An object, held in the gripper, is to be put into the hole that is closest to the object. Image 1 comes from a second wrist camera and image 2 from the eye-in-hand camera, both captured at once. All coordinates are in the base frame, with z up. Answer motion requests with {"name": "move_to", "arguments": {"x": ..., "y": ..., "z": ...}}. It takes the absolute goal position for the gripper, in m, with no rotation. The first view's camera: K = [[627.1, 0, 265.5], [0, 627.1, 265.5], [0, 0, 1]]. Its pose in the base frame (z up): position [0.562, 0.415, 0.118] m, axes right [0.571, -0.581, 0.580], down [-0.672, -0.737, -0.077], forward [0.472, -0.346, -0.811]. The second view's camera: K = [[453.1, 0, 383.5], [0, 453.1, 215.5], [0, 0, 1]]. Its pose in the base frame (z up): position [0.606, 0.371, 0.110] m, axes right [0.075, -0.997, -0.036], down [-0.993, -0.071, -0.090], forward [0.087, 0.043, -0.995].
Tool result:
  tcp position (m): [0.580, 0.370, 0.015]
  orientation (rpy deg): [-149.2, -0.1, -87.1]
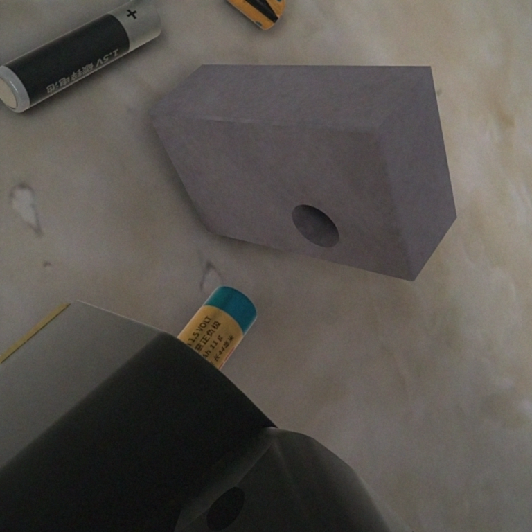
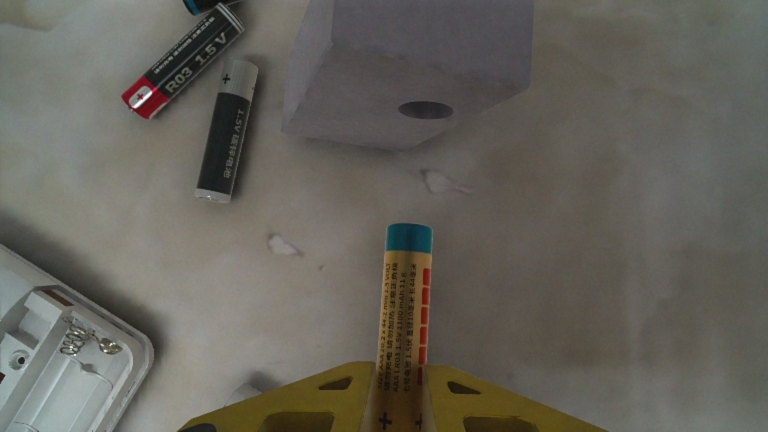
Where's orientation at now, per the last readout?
[-149.2, -0.1, -87.1]
